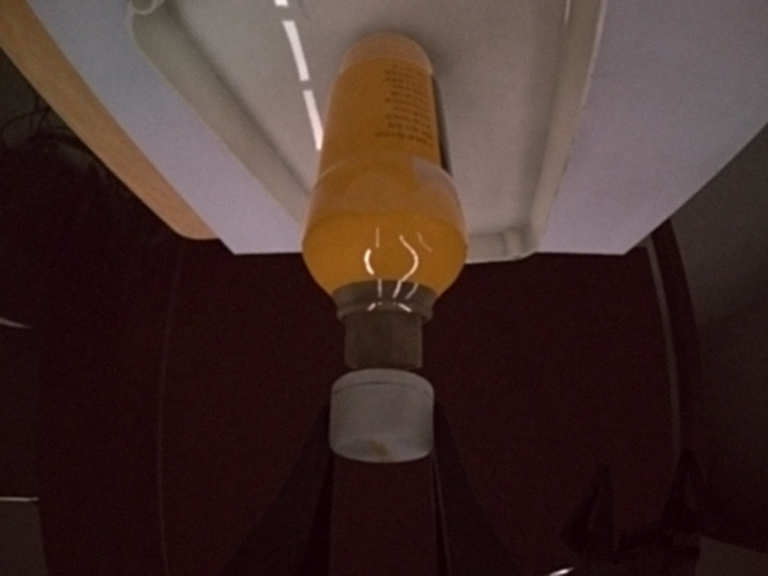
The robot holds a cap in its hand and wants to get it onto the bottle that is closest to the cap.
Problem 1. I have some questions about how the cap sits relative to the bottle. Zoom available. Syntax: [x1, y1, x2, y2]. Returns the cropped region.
[270, 310, 450, 490]
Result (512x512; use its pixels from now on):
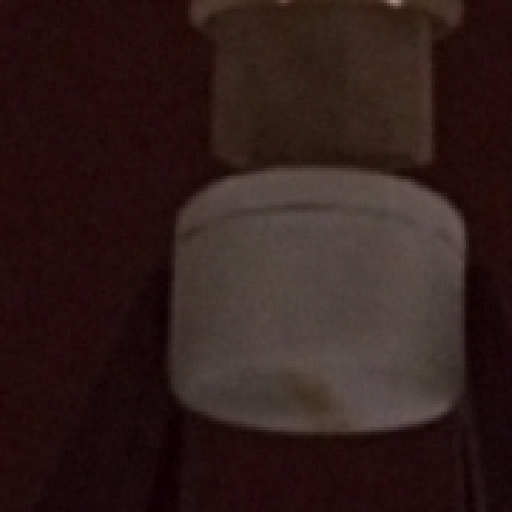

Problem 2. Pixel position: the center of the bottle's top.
(324, 160)

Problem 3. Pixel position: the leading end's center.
(320, 233)

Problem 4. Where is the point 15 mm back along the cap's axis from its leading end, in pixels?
(317, 363)

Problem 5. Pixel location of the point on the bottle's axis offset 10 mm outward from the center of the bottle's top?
(323, 246)

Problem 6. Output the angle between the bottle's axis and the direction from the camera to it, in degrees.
84°

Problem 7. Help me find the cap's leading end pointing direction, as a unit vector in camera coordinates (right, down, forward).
[0.02, -0.75, 0.66]

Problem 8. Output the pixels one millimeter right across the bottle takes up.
8.6

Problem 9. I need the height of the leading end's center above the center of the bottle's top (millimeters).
9 mm

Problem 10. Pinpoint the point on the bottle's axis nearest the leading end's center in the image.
(323, 235)

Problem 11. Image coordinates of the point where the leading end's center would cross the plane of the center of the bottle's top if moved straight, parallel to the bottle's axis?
(321, 154)

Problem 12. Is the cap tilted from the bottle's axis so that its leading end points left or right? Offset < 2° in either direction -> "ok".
ok

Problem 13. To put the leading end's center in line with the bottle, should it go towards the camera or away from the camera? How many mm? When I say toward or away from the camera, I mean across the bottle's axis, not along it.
Unclear from this view: somewhere between 1 mm away and 14 mm away. A closer look or another angle would help.

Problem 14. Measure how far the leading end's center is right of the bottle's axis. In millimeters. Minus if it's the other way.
0

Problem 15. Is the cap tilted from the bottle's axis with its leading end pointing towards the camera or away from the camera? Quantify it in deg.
Away, 22°

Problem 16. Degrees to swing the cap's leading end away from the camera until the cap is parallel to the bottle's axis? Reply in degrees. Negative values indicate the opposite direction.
-22

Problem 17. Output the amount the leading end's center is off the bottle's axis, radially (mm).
6 mm
